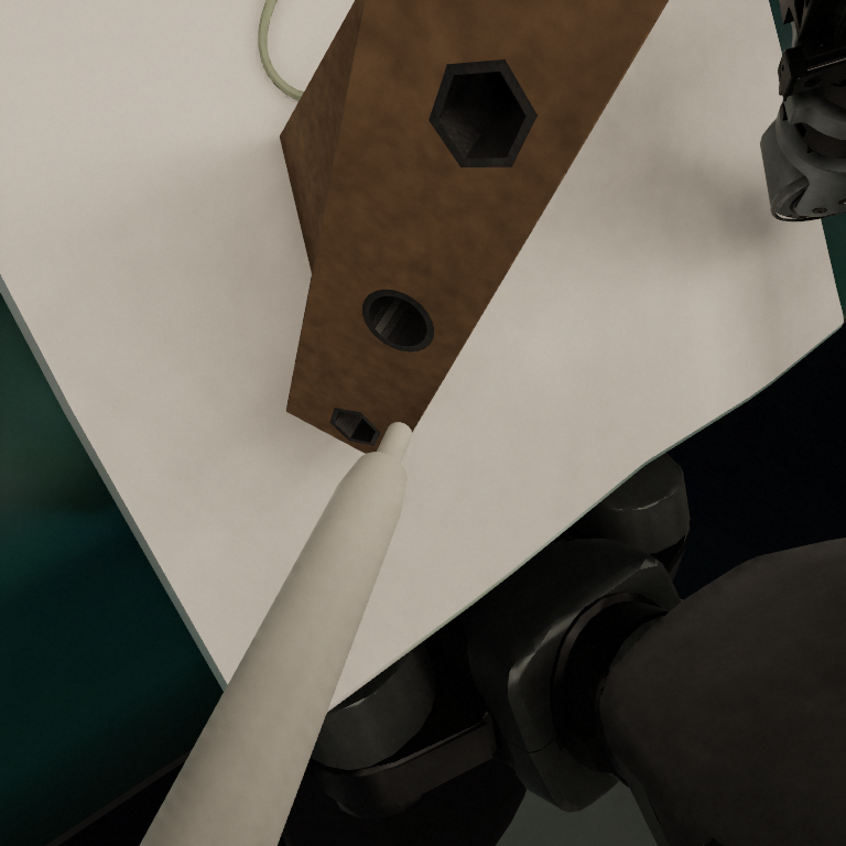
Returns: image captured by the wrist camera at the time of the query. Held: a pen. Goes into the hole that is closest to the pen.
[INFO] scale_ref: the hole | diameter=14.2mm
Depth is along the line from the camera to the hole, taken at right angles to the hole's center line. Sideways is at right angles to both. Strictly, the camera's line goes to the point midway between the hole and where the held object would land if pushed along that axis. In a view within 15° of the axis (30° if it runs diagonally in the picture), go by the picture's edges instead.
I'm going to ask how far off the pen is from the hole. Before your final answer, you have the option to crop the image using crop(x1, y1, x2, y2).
crop(240, 200, 640, 600)
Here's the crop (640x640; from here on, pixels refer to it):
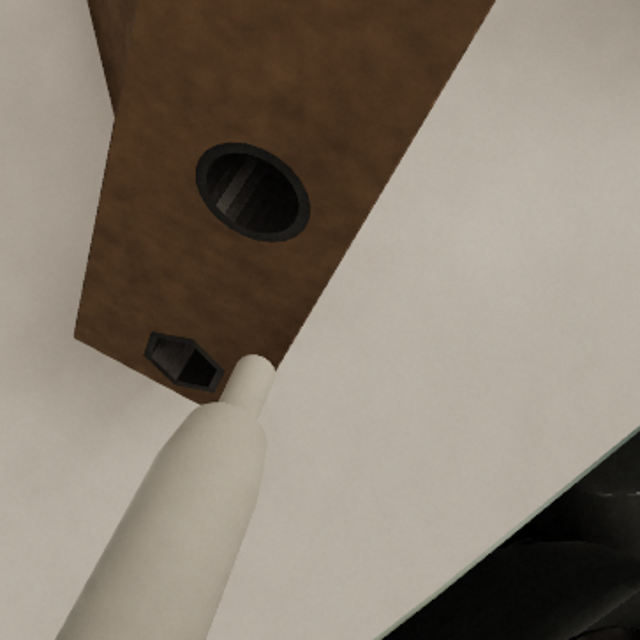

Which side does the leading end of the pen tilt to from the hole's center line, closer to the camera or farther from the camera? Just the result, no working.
farther

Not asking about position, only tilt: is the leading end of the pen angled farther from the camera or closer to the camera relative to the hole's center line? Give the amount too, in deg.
21° farther

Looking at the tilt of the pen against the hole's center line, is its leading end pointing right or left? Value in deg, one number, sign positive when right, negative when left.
0

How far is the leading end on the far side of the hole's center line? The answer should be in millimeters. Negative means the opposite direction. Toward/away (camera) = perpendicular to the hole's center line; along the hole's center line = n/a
1.0

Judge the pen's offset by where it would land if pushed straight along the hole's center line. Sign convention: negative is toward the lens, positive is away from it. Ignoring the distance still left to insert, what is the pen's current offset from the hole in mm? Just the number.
1.0

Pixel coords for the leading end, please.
(255, 371)

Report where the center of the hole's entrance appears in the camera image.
(252, 194)

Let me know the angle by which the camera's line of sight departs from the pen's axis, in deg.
37

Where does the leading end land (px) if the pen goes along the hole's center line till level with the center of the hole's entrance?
(324, 242)

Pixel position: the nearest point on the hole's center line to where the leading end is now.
(173, 319)
